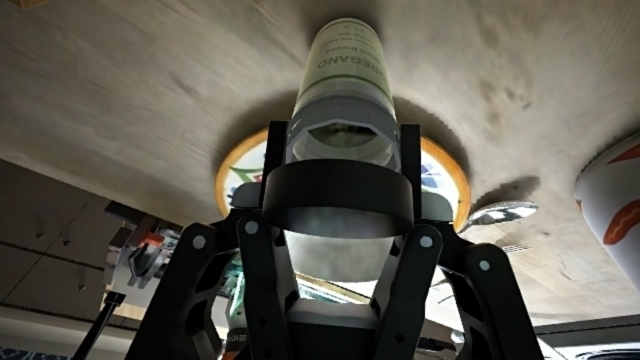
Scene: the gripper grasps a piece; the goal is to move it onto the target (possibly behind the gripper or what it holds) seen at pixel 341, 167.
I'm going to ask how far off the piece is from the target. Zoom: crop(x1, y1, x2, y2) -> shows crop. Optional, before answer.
crop(230, 70, 450, 290)
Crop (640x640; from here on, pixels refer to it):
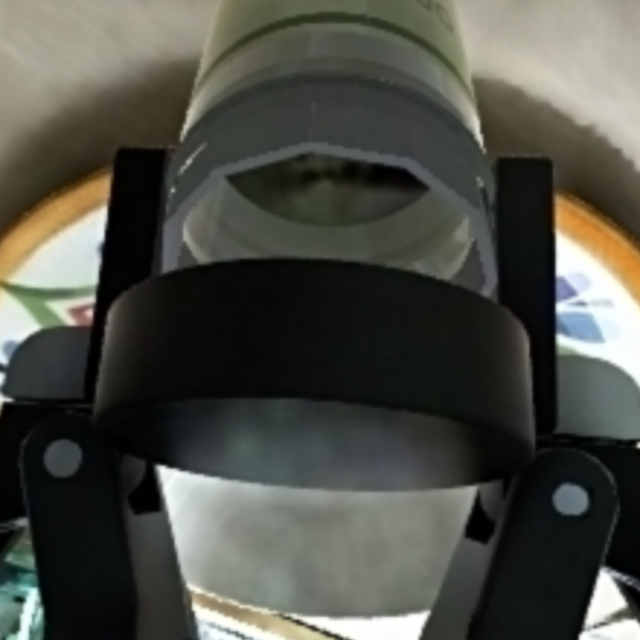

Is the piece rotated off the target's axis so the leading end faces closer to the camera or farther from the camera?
Closer

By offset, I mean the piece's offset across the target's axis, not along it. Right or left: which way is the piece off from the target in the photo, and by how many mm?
Left, 0.7 mm

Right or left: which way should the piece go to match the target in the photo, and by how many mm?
Right, 0.7 mm

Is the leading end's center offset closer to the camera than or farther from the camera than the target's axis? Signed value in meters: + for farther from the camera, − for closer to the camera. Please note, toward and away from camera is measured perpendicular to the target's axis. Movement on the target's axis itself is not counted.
0.0005

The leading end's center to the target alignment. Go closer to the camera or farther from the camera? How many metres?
Closer, 0.0005 m

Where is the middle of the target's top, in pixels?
(323, 284)

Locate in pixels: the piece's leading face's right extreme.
(521, 360)

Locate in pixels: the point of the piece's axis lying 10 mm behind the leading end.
(308, 425)

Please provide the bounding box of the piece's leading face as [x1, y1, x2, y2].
[108, 253, 527, 403]

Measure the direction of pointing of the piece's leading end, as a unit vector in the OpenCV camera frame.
[0.09, -0.92, 0.37]

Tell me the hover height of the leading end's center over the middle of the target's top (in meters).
0.0105 m

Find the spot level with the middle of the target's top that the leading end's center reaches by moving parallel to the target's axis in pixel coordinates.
(317, 286)

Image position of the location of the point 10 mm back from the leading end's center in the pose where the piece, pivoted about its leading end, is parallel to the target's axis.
(308, 413)
